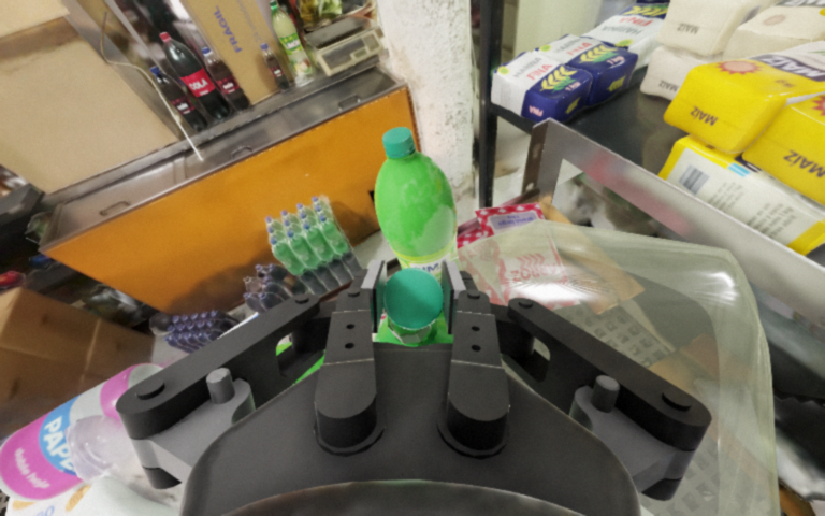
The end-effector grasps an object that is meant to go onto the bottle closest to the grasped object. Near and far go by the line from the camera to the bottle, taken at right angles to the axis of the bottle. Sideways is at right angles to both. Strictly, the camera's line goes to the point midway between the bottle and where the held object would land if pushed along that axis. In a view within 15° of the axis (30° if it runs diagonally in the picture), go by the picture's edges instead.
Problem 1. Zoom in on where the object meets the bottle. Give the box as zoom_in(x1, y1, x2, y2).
zoom_in(360, 260, 470, 370)
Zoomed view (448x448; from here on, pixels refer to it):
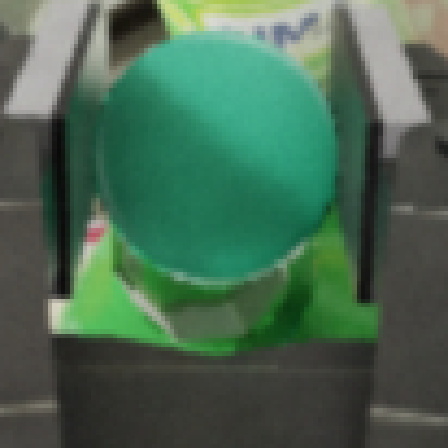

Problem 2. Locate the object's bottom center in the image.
[216, 165]

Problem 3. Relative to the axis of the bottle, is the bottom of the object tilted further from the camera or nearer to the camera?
further

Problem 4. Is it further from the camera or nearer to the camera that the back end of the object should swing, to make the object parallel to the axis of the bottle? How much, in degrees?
further, 24°

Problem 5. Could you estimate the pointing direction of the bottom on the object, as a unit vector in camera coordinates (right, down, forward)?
[0.01, 0.25, 0.97]

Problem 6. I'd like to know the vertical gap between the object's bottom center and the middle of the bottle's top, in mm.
18.7 mm

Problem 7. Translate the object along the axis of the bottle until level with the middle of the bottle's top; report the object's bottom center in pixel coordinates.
[241, 225]

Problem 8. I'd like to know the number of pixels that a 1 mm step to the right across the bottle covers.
6.8

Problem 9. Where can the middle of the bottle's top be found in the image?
[192, 228]

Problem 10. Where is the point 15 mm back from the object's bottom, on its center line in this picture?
[216, 152]

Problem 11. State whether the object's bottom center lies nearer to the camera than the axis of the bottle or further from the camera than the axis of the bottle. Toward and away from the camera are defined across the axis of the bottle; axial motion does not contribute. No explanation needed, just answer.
nearer

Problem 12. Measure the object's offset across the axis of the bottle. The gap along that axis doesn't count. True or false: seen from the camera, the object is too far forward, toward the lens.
True

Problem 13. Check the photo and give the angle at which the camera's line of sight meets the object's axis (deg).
6°

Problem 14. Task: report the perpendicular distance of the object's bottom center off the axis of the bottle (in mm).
7.5 mm
